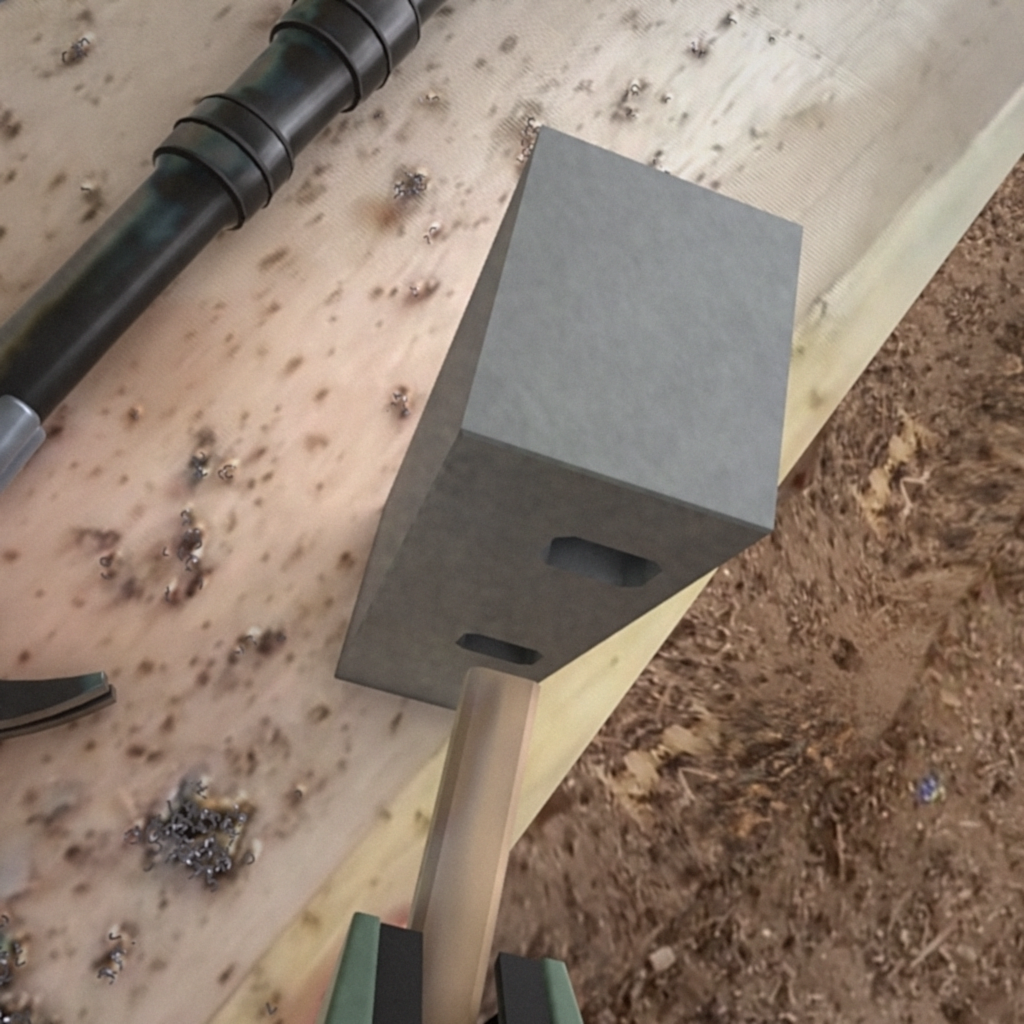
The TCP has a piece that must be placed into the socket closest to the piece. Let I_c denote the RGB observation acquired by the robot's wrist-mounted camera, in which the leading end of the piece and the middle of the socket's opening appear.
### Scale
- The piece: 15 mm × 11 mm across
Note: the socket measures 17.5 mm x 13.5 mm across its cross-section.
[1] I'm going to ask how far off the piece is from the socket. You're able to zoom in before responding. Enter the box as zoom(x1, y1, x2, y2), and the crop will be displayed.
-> zoom(320, 590, 710, 980)
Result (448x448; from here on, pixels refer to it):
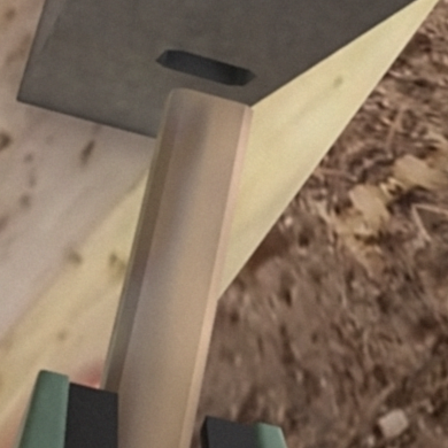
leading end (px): x=209, y=104
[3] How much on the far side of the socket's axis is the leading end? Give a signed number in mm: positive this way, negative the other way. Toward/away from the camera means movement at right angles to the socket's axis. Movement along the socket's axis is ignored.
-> 0
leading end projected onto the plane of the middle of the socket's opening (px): x=216, y=71
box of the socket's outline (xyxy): [152, 46, 261, 88]
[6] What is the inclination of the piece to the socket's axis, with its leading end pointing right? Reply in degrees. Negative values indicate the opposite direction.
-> 0
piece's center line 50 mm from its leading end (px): x=146, y=403
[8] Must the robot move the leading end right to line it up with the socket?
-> no
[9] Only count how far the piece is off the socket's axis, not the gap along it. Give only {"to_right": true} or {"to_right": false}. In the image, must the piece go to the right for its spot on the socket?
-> {"to_right": false}
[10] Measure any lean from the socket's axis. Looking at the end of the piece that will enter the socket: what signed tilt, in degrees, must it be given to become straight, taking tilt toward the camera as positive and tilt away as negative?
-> 4°
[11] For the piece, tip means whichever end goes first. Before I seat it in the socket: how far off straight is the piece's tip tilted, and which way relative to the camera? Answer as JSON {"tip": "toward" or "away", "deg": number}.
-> {"tip": "away", "deg": 4}
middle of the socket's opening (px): x=205, y=68
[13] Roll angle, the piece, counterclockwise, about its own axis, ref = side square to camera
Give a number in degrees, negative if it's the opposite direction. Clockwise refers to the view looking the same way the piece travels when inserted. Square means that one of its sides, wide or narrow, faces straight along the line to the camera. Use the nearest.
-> -9
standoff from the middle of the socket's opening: 6 mm
